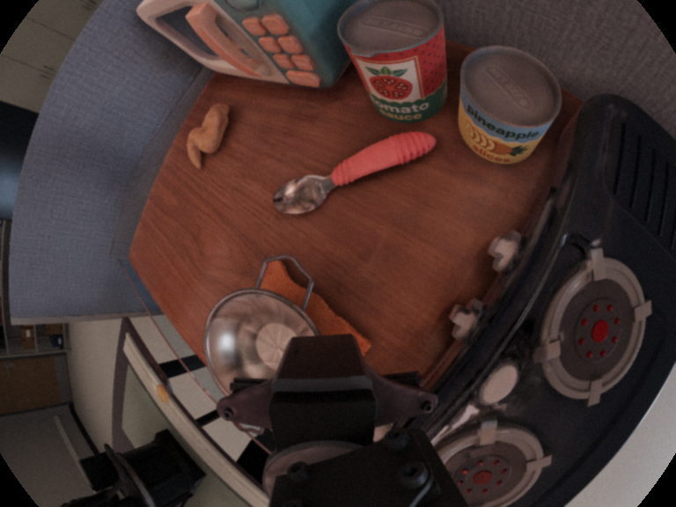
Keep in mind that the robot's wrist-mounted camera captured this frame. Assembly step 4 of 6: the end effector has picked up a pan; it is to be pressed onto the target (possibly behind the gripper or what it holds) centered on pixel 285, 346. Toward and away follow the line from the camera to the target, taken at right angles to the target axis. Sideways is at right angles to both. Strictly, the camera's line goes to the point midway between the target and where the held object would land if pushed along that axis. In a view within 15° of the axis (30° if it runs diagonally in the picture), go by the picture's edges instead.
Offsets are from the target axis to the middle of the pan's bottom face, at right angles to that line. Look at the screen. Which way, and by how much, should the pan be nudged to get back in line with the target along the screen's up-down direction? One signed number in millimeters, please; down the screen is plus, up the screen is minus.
+2 mm
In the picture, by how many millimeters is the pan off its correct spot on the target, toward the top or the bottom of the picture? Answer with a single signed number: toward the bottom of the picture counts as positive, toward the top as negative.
-2 mm
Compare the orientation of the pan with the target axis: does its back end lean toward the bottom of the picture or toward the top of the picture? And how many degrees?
Down, 7°
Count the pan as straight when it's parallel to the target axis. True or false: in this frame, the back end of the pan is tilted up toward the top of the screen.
False
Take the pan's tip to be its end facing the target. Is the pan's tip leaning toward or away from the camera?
It's leaning away from the camera.
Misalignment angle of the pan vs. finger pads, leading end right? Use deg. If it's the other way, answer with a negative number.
+16
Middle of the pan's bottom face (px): (278, 347)
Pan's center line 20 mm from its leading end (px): (266, 355)
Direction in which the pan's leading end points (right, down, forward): [0.23, 0.00, 0.97]
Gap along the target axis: 9 mm
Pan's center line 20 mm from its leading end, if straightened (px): (263, 353)
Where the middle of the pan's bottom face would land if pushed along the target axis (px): (284, 344)
